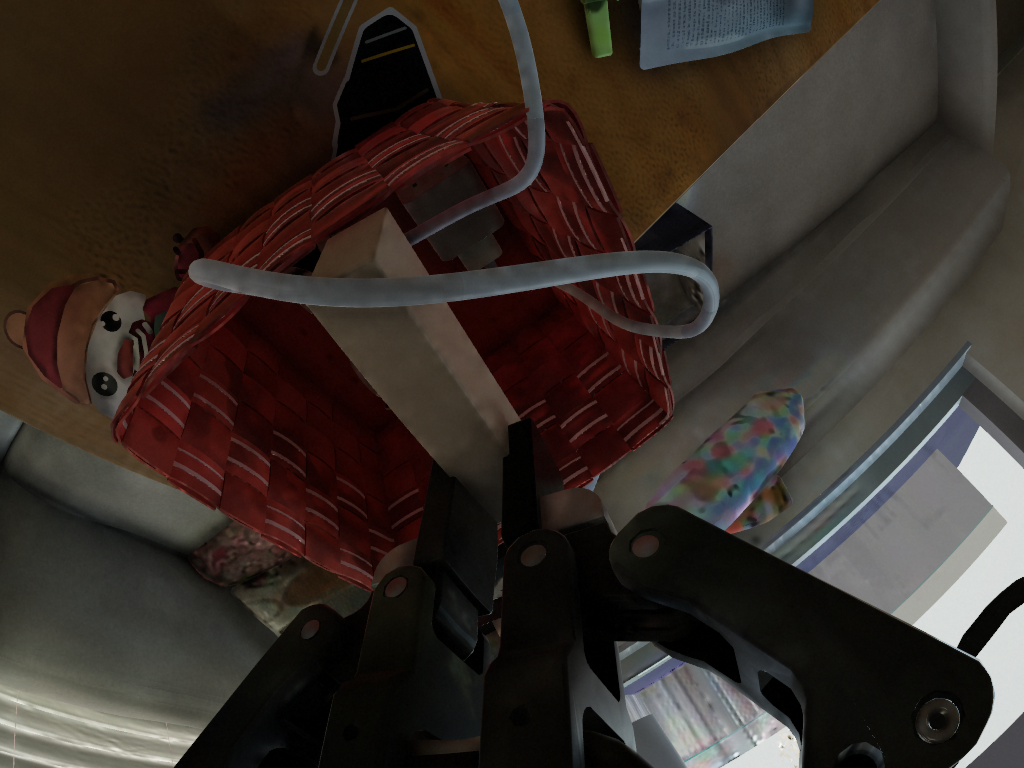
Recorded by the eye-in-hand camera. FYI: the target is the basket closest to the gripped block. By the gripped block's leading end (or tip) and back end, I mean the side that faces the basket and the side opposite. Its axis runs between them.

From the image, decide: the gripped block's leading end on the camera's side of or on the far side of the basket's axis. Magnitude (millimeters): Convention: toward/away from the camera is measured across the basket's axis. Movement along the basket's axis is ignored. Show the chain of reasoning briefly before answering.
Leading end at (442, 351), basket at (443, 414)
Gap along the axis ≈ 8.3 mm
Pushed straight in, it lands at (433, 333)
Its miss has a component of 77.4 px towards the camera
Scale that way ≈ 2.89 px/mm
Offset = 77.4 / 2.89 = 26.8 mm
So: 26.8 mm to the camera's side

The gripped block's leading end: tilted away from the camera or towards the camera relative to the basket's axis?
away

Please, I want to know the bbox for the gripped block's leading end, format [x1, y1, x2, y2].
[326, 205, 532, 455]

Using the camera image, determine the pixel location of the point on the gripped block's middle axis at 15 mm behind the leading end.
(443, 393)

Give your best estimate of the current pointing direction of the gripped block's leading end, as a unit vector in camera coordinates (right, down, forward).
[-0.12, -0.63, 0.76]

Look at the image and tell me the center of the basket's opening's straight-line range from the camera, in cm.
14.6 cm

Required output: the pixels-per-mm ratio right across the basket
3.5
